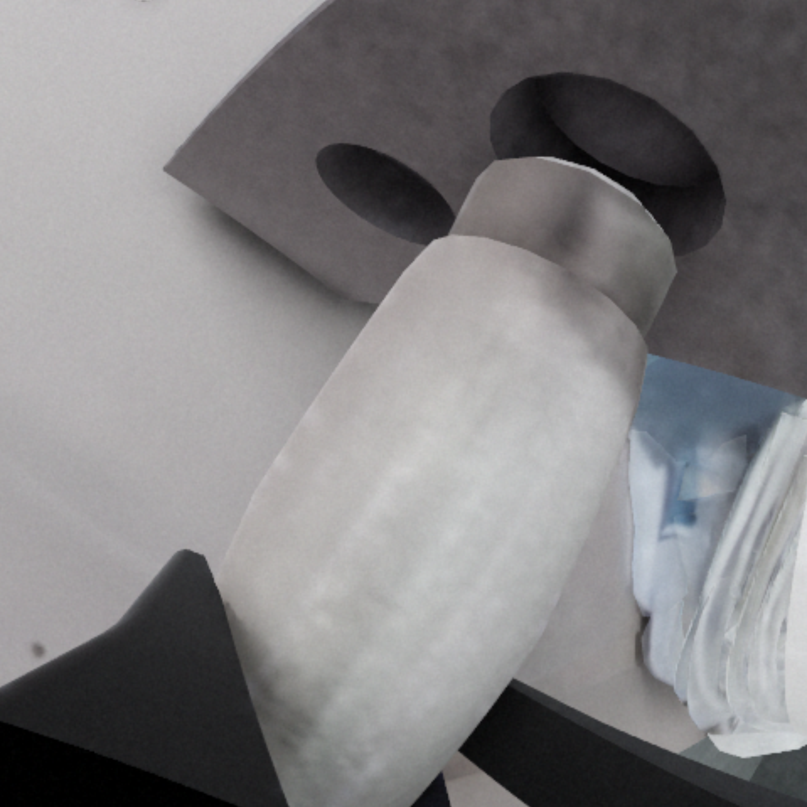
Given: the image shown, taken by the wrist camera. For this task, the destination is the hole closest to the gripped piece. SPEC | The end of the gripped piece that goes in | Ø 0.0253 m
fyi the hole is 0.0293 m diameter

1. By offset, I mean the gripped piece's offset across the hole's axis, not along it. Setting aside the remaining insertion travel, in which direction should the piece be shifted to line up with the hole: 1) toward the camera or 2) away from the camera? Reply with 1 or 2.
2
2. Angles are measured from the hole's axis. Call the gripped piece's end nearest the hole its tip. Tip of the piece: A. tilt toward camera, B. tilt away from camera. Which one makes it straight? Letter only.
B
